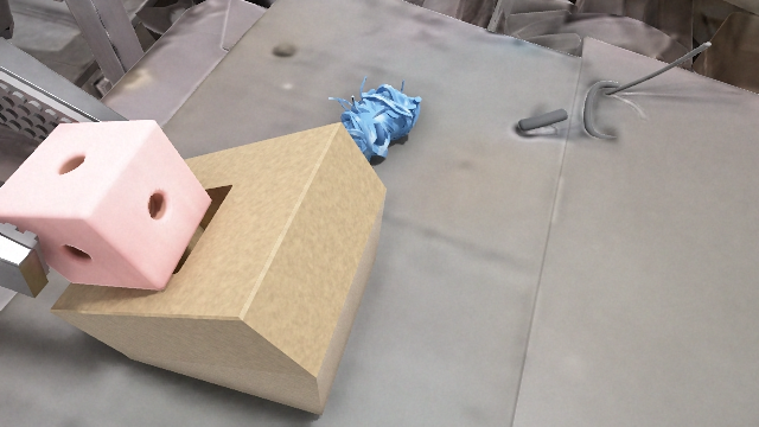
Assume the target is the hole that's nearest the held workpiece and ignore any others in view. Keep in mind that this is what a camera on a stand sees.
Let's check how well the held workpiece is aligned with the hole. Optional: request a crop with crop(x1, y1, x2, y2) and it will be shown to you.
crop(30, 50, 340, 360)
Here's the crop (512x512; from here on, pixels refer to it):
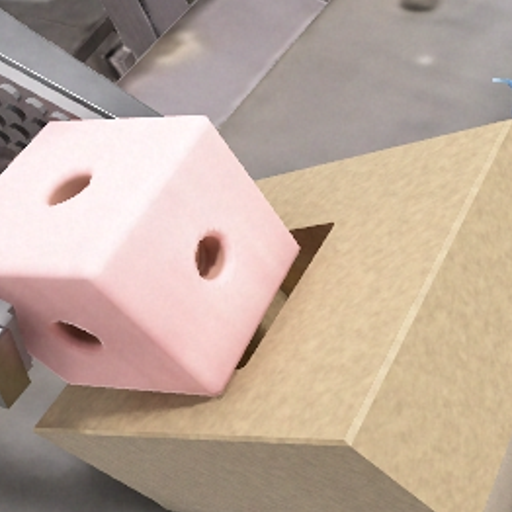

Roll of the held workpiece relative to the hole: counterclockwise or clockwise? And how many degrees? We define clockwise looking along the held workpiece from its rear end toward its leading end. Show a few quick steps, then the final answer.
Across its leading end, its midline runs from (142, 392) to (232, 246)
Matched to the hole, that would run from (136, 391) to (238, 247)
So it's rolled about 5° counterclockwise
Answer: counterclockwise, 5 degrees

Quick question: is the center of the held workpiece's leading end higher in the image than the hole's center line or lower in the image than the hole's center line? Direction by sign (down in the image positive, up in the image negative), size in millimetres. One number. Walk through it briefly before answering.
Leading end at (190, 314), hole at (235, 296)
Gap along the axis ≈ 4.3 mm
Pushed straight in, it lands at (210, 330)
Its miss has a component of 41.9 px down in the image
Scale that way ≈ 6.24 px/mm
Offset = 41.9 / 6.24 = 6.7 mm
Answer: 6.7

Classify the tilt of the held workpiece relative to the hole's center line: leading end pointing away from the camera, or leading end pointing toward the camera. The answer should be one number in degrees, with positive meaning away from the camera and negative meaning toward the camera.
15

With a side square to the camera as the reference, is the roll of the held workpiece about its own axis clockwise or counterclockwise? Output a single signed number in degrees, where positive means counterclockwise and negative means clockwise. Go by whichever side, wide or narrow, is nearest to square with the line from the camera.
31

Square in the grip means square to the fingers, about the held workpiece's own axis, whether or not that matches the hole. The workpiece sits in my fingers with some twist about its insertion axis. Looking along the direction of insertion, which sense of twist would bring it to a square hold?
Clockwise

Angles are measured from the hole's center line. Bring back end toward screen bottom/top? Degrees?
Toward screen bottom, 6°
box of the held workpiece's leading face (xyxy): [68, 245, 304, 399]
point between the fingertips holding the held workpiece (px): (81, 256)
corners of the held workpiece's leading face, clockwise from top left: (164, 245), (304, 248), (222, 399), (68, 386)
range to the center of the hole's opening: 14.6 cm
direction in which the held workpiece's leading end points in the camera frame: [0.21, 0.64, 0.74]
